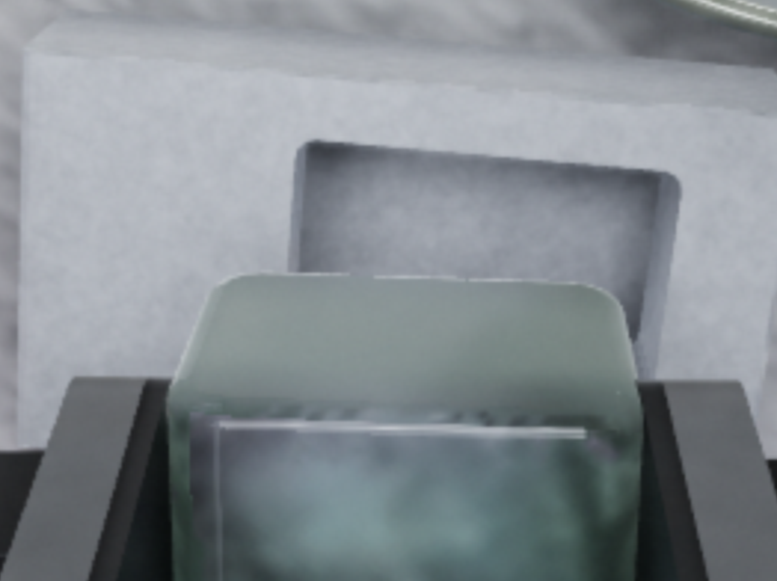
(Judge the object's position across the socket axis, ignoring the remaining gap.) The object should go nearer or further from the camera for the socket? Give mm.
Further, 3 mm.
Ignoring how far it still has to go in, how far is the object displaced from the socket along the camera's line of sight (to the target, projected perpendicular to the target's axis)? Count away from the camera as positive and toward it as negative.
-3 mm
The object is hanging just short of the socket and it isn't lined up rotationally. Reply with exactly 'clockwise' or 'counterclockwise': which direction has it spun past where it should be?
counterclockwise
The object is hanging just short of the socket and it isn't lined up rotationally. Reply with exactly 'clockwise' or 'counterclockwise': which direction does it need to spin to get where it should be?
clockwise
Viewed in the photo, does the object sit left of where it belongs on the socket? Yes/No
Yes
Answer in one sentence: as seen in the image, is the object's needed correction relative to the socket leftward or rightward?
Its needed correction is rightward.
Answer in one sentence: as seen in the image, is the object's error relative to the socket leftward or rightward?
Its error is leftward.
